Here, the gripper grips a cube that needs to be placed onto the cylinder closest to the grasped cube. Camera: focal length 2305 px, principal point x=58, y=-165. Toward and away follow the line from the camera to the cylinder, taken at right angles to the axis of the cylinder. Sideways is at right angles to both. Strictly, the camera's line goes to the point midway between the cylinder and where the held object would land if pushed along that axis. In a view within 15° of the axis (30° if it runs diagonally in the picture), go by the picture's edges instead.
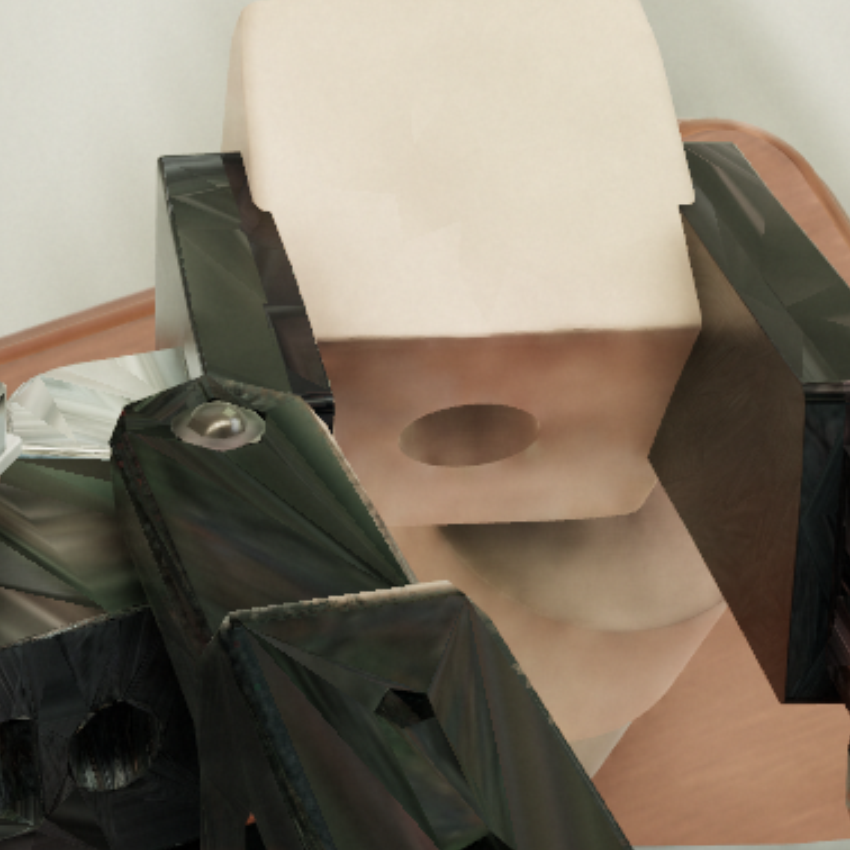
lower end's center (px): x=418, y=356
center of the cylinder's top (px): x=592, y=441
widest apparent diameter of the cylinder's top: 396 px
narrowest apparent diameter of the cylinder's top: 337 px
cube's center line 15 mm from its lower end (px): x=442, y=259
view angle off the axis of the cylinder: 26°
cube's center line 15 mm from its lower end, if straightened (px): x=443, y=267
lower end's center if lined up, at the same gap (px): x=597, y=430
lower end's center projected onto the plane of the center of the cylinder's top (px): x=415, y=368
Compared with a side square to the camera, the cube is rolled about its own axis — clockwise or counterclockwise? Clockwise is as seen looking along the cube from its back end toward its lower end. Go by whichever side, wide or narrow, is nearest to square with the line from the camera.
counterclockwise
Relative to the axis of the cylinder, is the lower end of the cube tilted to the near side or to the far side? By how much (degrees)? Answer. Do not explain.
near side, 2°
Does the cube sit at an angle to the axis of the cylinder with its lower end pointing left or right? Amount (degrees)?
right, 1°
